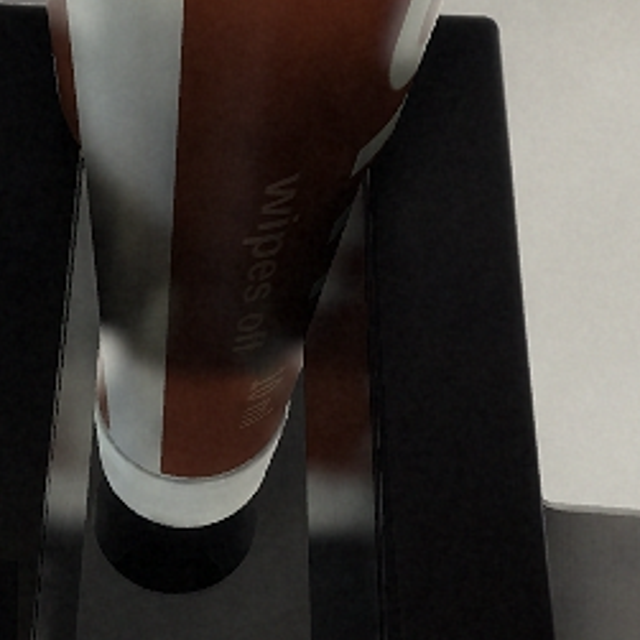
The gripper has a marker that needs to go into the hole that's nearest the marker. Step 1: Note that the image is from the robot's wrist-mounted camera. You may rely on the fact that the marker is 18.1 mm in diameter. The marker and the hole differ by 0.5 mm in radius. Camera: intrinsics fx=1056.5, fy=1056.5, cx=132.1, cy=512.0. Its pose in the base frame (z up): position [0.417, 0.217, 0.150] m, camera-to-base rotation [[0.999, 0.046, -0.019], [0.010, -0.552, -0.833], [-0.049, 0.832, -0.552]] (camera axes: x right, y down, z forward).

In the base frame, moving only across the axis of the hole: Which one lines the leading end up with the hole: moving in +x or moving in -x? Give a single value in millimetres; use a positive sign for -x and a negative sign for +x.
1
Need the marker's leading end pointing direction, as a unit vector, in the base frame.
[0.00, -0.94, -0.34]
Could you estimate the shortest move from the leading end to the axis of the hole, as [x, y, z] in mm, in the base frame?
[-0.5, -0.8, 3.5]
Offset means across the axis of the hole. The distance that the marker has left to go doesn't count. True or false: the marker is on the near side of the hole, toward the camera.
False
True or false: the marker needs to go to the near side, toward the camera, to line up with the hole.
True
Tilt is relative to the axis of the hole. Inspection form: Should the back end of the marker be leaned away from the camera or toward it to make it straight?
The back end should be leaned 6° away from the camera.
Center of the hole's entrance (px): (174, 514)
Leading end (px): (184, 446)
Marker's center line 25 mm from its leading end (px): (195, 357)
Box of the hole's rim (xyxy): [92, 439, 256, 593]
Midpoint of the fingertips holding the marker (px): (217, 133)
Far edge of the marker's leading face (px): (193, 367)
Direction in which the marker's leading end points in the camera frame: [0.01, 0.24, 0.97]
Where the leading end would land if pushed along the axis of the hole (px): (180, 486)
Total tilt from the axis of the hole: 6°
